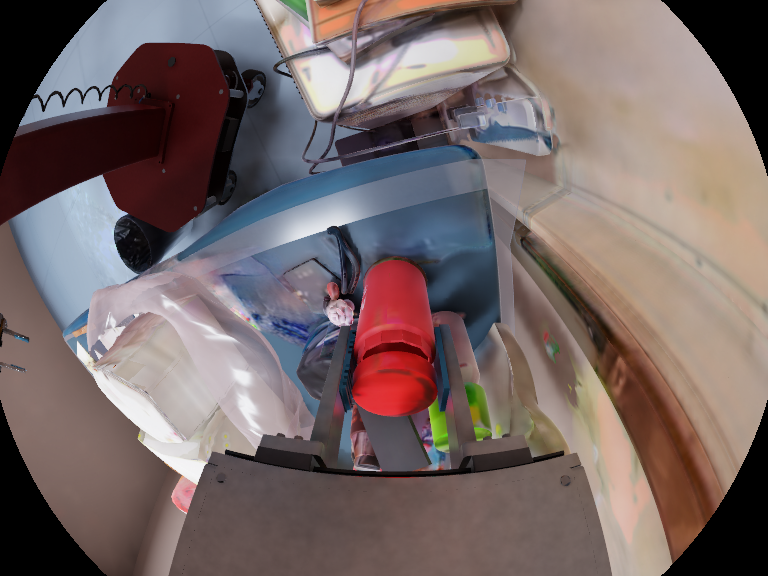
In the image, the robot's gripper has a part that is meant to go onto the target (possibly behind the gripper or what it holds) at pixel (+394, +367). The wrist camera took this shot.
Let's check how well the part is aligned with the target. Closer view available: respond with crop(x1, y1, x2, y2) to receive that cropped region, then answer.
crop(320, 310, 460, 450)
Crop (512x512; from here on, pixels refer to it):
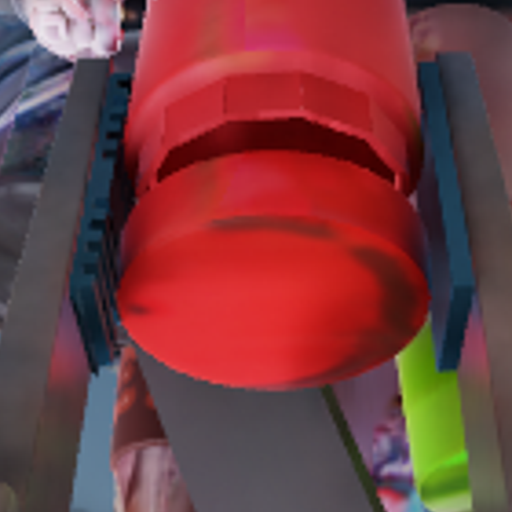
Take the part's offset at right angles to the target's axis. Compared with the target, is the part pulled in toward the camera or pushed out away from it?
Pushed out
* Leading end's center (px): (274,251)
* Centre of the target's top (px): (274,208)
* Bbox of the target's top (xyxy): [136, 109, 410, 289]
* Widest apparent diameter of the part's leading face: 305 px
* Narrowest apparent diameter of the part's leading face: 186 px
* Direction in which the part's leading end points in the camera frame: [0.04, -0.54, 0.84]
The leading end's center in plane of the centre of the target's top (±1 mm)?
Yes
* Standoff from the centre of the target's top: 0.8 mm
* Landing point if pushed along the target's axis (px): (274,247)
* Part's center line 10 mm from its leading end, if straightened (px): (273,303)
